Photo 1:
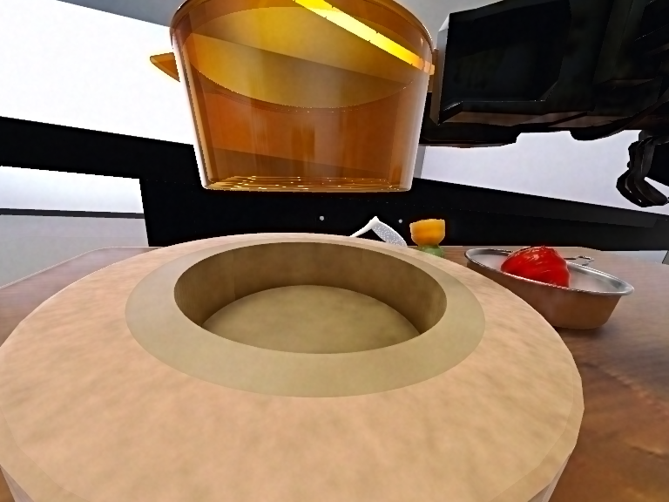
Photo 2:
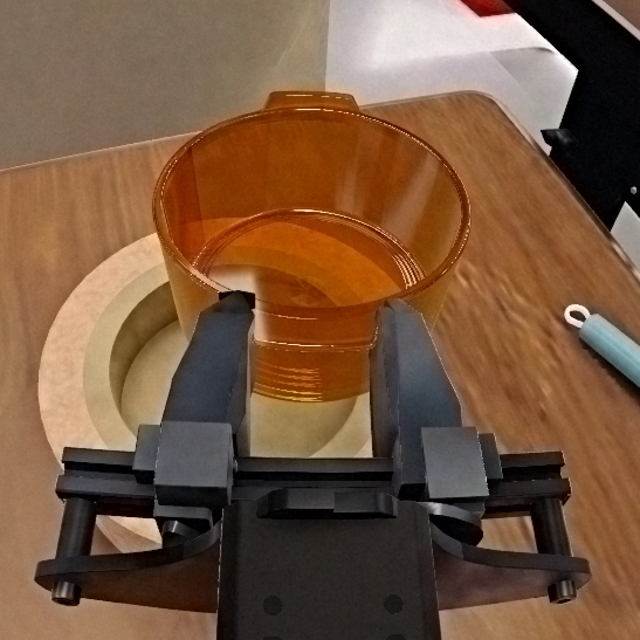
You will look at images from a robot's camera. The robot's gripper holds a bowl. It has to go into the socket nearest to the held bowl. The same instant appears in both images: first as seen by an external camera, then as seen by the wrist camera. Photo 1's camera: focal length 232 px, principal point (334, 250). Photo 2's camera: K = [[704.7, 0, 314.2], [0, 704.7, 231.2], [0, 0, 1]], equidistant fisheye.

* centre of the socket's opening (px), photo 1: (317, 270)
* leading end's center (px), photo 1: (311, 188)
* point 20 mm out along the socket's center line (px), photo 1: (320, 213)
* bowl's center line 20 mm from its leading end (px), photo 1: (310, 135)
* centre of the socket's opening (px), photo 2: (235, 360)
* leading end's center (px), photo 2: (306, 295)
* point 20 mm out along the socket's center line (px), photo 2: (233, 325)
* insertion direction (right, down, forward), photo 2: [-0.06, 0.69, 0.73]
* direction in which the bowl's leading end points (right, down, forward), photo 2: [-0.05, 0.73, 0.68]
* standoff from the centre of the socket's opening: 27.1 mm
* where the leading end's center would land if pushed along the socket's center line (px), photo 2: (302, 345)
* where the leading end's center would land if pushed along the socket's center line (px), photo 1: (308, 252)

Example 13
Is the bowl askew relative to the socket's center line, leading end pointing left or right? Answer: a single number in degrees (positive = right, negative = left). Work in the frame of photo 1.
4

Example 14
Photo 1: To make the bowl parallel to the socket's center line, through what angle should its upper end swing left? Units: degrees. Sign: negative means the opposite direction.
-4

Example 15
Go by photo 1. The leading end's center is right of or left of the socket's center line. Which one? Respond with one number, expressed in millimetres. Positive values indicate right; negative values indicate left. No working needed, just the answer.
-4.0

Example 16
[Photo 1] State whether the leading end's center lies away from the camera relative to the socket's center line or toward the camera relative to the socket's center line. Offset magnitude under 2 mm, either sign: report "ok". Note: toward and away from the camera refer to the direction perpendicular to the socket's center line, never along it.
away

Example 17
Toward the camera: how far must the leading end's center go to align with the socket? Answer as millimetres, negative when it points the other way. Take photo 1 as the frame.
22.7

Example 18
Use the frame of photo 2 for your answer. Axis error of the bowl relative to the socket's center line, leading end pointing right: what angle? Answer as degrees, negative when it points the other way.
1

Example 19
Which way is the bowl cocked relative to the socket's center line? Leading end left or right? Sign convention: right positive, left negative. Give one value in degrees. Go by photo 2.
1
